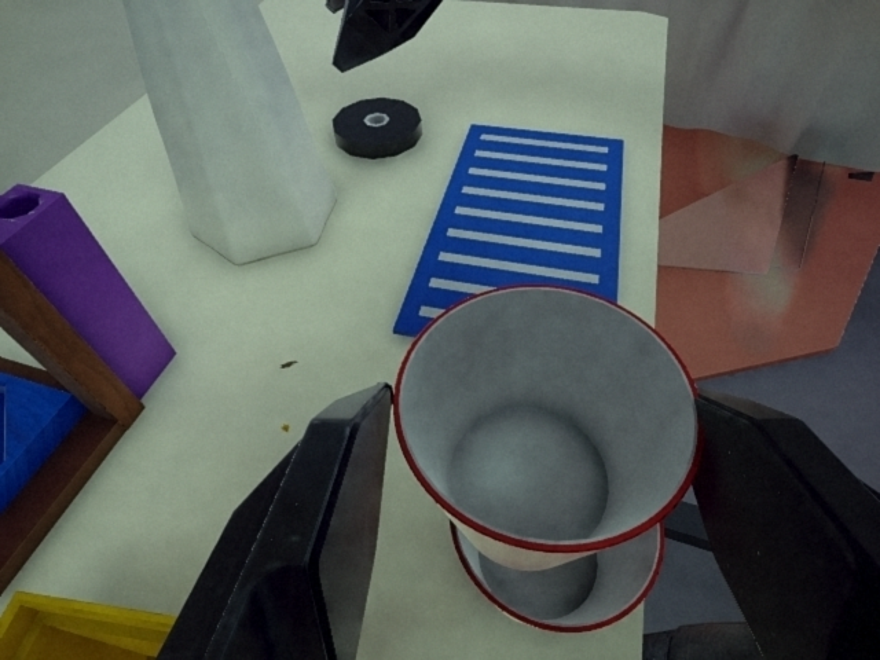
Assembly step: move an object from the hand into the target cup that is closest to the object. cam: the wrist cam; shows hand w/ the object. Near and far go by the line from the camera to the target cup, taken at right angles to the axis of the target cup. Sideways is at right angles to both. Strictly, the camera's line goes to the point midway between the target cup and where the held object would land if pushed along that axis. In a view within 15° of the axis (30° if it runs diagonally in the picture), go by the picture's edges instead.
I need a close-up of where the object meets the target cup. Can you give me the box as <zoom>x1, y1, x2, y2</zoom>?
<zoom>240, 140, 760, 660</zoom>
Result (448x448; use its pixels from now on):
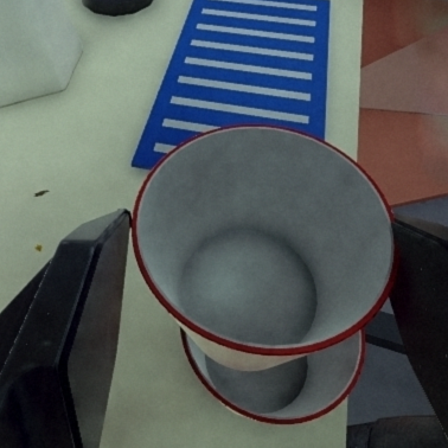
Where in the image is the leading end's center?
(244, 307)
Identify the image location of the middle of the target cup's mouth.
(270, 320)
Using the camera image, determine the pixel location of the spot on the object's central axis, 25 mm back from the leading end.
(251, 270)
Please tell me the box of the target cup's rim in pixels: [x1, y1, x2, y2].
[185, 244, 357, 417]
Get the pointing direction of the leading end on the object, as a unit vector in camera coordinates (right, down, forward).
[0.06, 0.62, 0.78]
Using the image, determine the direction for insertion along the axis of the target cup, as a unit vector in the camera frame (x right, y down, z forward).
[0.02, 0.63, 0.78]
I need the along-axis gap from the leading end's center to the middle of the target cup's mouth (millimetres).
3.4
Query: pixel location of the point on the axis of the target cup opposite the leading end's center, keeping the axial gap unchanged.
(272, 316)
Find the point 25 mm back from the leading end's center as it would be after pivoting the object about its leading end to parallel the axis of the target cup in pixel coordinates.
(254, 269)
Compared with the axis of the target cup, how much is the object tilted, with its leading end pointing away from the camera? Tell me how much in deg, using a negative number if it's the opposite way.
1
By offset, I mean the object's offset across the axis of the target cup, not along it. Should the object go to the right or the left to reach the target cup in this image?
The right
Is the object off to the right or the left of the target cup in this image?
The left
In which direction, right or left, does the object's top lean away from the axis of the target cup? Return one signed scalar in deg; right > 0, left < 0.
-1
